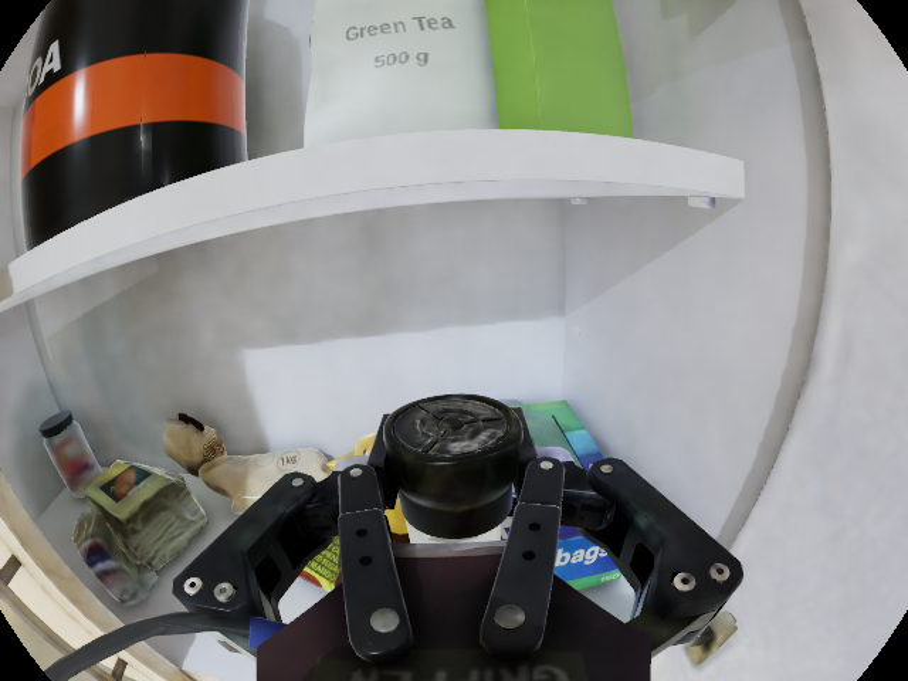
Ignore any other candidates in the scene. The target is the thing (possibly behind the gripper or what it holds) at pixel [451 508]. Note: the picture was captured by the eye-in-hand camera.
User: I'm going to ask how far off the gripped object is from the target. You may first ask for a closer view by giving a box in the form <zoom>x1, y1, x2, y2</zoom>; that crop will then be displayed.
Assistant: <zoom>370, 420, 590, 640</zoom>
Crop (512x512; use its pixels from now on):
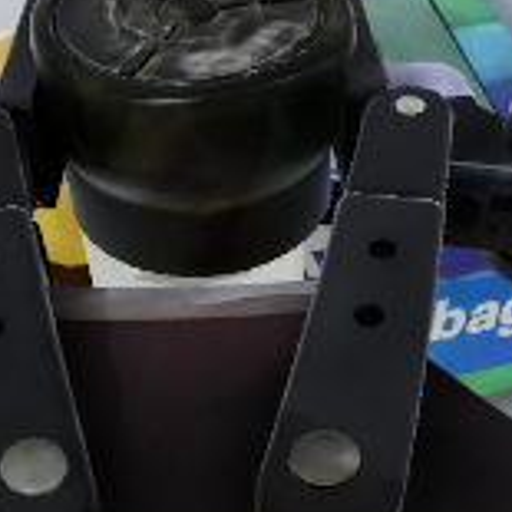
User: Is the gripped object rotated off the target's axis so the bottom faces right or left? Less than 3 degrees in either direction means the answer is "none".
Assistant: none
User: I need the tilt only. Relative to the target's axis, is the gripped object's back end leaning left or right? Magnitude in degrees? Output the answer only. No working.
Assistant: right, 1 degree
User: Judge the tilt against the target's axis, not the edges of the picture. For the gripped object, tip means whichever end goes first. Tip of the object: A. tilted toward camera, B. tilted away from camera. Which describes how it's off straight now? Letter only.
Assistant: A
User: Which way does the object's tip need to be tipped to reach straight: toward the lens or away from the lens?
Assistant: Away from the lens, by 4°.
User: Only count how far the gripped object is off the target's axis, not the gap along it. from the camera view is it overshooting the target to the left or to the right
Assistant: to the right
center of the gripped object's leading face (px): (200, 188)
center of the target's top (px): (189, 206)
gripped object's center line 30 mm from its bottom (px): (189, 52)
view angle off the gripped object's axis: 48 degrees
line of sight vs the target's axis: 43 degrees
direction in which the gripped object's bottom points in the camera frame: [0.06, 0.96, 0.29]
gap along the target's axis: 4.3 mm
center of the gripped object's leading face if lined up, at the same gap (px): (187, 191)
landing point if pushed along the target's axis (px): (202, 204)
